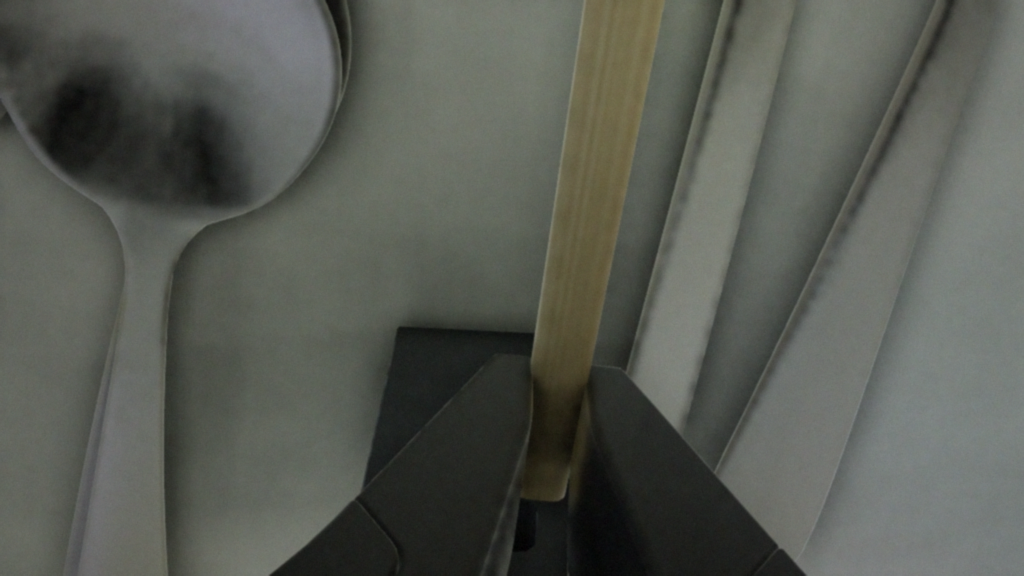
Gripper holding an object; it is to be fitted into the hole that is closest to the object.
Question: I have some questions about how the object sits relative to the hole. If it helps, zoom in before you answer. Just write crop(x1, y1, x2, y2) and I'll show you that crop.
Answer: crop(380, 296, 660, 576)
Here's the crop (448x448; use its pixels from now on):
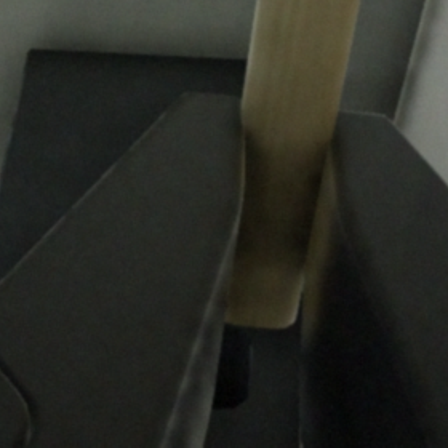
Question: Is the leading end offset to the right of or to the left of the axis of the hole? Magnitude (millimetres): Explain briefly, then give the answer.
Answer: Leading end at (255, 299), hole at (197, 365)
Gap along the axis ≈ 7.2 mm
Pushed straight in, it lands at (251, 369)
Its miss has a component of 54.8 px right
Scale that way ≈ 13.85 px/mm
Offset = 54.8 / 13.85 = 4.0 mm
So: 4.0 mm right
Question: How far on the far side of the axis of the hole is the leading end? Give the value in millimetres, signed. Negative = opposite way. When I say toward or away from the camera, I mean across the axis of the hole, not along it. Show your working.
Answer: Leading end at (255, 299), hole at (197, 365)
Gap along the axis ≈ 7.2 mm
Pushed straight in, it lands at (251, 369)
Its miss has a component of 2.4 px to the near side
Scale that way ≈ 10.55 px/mm
Offset = 2.4 / 10.55 = 0.2 mm
So: -0.2
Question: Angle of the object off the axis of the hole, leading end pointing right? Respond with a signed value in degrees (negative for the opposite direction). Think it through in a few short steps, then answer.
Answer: Leading end at (255, 299)
20 mm back along its center line: (289, 102)
If it were straight, that would be at (266, 76)
The difference has a component of 23.3 px right
At about 15.98 px/mm, that's 23.3 / 15.98 = 1.5 mm
Its tail end leans asin(1.5 / 20) = 4° that way, so its leading end points left
So: -4
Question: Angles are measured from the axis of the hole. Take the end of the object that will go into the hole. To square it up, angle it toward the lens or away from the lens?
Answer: Toward the lens
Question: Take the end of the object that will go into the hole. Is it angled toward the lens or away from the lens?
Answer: Away from the lens
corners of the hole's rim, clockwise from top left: (146, 321), (254, 327), (250, 411), (137, 404)
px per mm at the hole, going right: 13.8
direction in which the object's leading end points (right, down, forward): [-0.09, 0.73, 0.68]
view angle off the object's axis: 38°
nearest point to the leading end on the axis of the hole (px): (198, 294)
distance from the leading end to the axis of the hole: 4.0 mm
